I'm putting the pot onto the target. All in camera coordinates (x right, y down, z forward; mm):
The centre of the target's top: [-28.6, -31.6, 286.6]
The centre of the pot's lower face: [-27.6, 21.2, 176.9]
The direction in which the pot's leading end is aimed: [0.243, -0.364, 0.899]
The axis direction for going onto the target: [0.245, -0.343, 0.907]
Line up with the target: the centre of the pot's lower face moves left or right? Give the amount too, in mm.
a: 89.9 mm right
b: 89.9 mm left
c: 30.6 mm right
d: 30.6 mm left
d
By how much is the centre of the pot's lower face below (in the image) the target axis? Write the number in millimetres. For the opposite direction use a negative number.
+10.6
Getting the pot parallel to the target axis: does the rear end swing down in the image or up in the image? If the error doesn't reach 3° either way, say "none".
none
